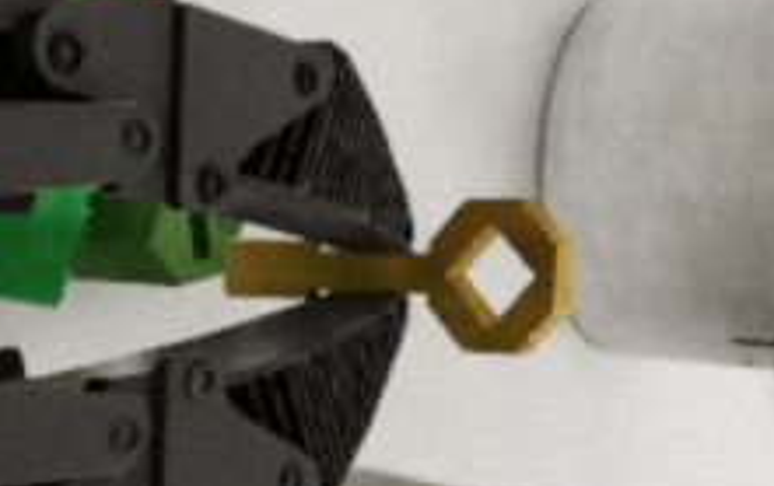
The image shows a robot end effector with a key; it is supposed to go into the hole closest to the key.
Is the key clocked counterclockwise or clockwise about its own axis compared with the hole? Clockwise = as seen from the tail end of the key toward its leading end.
Clockwise

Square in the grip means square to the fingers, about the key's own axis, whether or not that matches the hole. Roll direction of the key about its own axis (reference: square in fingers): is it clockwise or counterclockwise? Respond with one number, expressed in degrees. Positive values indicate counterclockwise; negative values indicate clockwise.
0.6

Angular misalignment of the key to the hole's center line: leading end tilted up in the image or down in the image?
Down

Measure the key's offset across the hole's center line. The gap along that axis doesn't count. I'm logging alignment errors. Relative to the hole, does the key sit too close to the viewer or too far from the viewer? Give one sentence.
It sits too close to the viewer.

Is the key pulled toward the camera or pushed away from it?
pulled
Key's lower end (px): (226, 267)
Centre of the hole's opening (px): (199, 231)
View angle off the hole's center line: 41.7 degrees
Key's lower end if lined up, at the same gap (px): (241, 233)
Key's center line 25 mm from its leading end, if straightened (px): (328, 273)
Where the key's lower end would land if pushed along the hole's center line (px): (184, 264)
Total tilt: 1.6 degrees
